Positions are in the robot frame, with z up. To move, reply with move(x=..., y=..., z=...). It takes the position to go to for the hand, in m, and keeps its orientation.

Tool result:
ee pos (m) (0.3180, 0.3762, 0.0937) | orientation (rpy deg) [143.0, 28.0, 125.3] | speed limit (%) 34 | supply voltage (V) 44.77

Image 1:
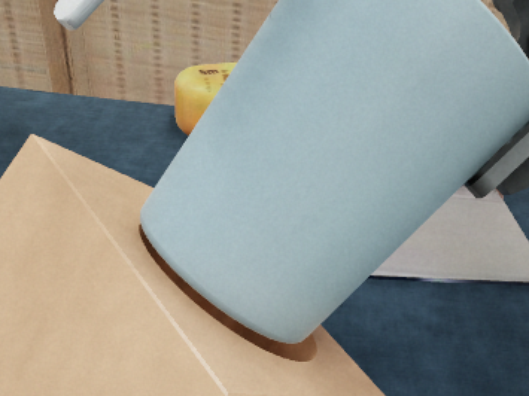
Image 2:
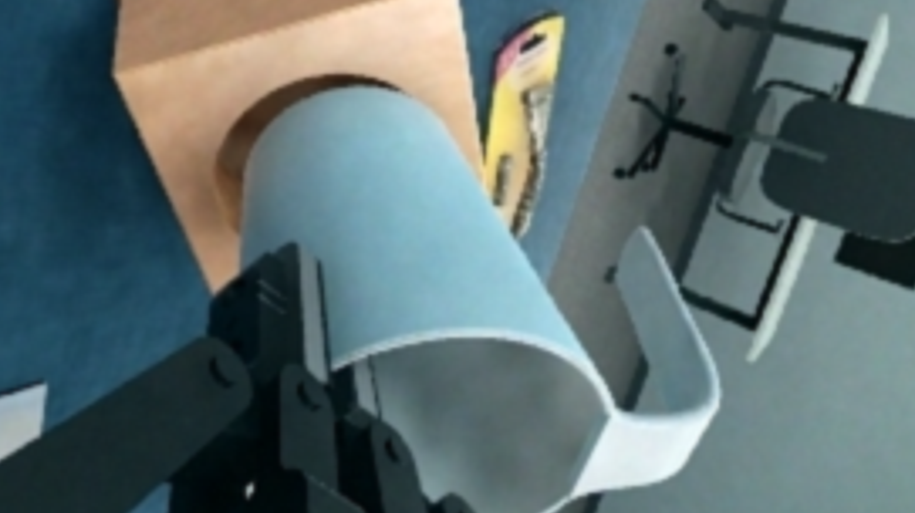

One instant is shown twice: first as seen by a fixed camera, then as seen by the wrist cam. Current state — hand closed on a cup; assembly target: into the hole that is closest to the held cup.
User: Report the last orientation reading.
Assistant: [143.0, 28.0, 125.3]
